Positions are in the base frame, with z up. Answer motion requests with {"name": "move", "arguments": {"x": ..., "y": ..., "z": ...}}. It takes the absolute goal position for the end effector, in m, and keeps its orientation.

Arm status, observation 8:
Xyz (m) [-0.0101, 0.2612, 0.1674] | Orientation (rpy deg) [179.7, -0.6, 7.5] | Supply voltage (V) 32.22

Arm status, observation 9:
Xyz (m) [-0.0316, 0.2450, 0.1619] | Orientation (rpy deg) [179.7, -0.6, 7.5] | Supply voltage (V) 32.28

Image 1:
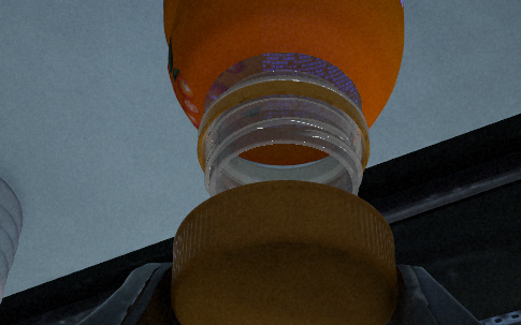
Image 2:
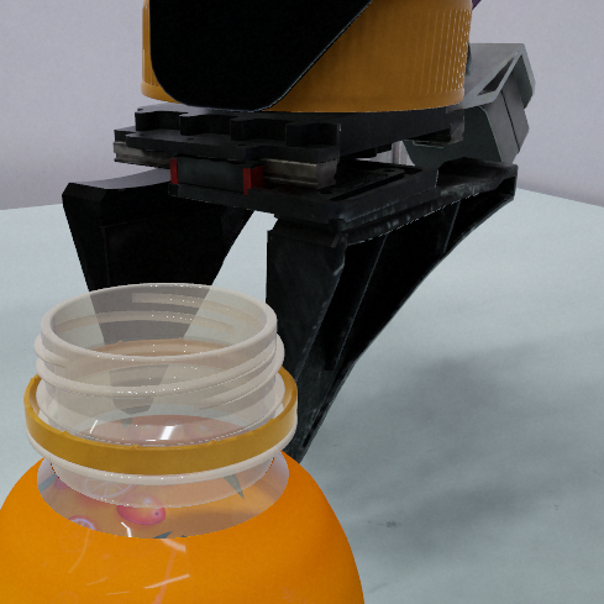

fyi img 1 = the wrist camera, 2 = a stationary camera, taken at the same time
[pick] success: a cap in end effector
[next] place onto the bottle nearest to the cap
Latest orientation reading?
[179.7, -0.6, 7.5]

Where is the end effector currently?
[-0.0316, 0.2450, 0.1619]
